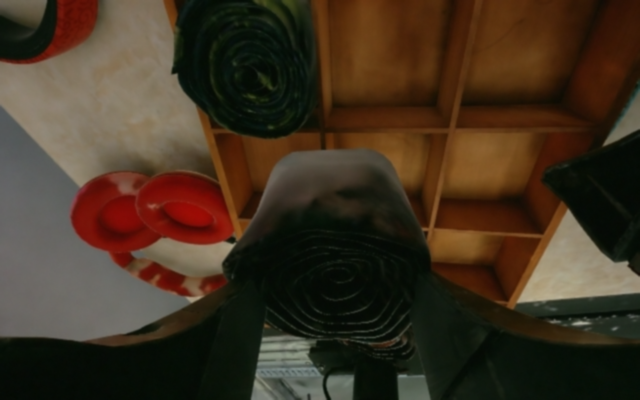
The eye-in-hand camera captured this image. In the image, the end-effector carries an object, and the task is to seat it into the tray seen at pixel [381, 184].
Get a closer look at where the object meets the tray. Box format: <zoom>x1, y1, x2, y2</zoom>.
<zoom>160, 0, 530, 370</zoom>
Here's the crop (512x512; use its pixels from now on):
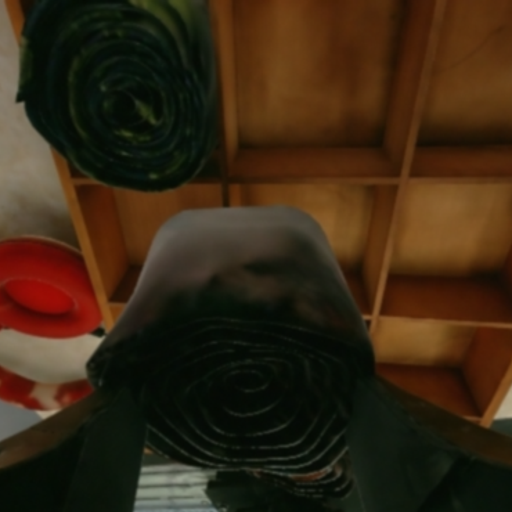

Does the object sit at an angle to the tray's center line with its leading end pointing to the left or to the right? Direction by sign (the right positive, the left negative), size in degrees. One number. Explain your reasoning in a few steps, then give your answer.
Leading end at [239, 285]
50 mm back along its center line: [240, 364]
If it were straight, that would be at [223, 365]
The difference has a component of 17.0 px to the right
At about 2.71 px/mm, that's 17.0 / 2.71 = 6.3 mm
Its rear end leans asin(6.3 / 50) = 7° that way, so its leading end points to the left
Final answer: -7

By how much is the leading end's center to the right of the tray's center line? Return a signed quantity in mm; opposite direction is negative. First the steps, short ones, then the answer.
Leading end at [239, 285], tray at [305, 255]
Gap along the axis ≈ 37.1 mm
Pushed straight in, it lands at [247, 245]
Its miss has a component of 59.4 px to the left
Scale that way ≈ 1.85 px/mm
Offset = 59.4 / 1.85 = 32.1 mm
Final answer: -32.1

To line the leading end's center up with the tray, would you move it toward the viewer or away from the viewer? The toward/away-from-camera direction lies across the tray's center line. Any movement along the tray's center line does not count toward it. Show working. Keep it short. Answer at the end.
Leading end at [239, 285], tray at [305, 255]
Gap along the axis ≈ 37.1 mm
Pushed straight in, it lands at [247, 245]
Its miss has a component of 5.8 px toward the viewer
Scale that way ≈ 1.57 px/mm
Offset = 5.8 / 1.57 = 3.7 mm
Final answer: away

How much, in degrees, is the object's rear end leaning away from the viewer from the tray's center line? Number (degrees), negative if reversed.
-1

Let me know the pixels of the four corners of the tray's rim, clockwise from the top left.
[227, 183], [399, 182], [372, 315], [235, 309]

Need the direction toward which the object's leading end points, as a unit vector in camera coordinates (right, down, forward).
[0.03, -0.56, 0.83]
